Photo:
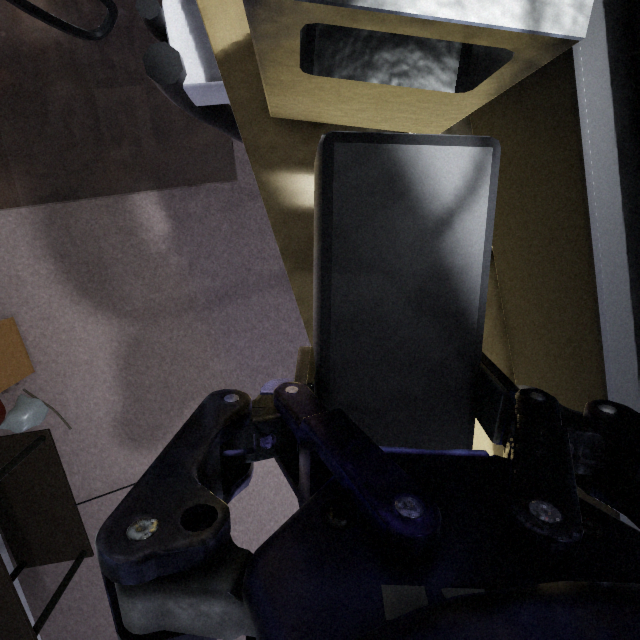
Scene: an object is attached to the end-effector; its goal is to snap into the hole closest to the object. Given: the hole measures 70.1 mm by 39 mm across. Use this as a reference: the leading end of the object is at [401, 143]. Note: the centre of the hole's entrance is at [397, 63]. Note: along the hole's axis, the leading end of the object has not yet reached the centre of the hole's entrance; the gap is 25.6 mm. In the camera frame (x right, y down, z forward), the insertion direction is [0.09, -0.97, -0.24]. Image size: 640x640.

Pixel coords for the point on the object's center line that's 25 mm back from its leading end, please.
[397, 211]
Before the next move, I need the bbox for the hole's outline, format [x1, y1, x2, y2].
[299, 20, 522, 94]
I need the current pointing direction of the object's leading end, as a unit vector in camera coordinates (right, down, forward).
[0.01, -0.98, -0.18]
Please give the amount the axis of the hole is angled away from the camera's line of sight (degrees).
68
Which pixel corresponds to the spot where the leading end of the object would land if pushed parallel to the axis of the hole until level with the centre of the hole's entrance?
[411, 67]
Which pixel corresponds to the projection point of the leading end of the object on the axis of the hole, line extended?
[387, 140]
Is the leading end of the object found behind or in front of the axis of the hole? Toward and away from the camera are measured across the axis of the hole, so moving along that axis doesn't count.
Behind
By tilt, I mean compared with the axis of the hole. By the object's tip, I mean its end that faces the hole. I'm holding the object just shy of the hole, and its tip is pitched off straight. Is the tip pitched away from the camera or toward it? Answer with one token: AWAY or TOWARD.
AWAY
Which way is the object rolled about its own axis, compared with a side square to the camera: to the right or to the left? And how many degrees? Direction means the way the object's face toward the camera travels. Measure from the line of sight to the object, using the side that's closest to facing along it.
15° right
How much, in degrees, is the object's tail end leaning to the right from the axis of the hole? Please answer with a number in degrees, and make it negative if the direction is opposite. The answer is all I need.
+5
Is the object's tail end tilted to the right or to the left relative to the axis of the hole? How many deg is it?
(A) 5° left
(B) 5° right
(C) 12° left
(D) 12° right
B
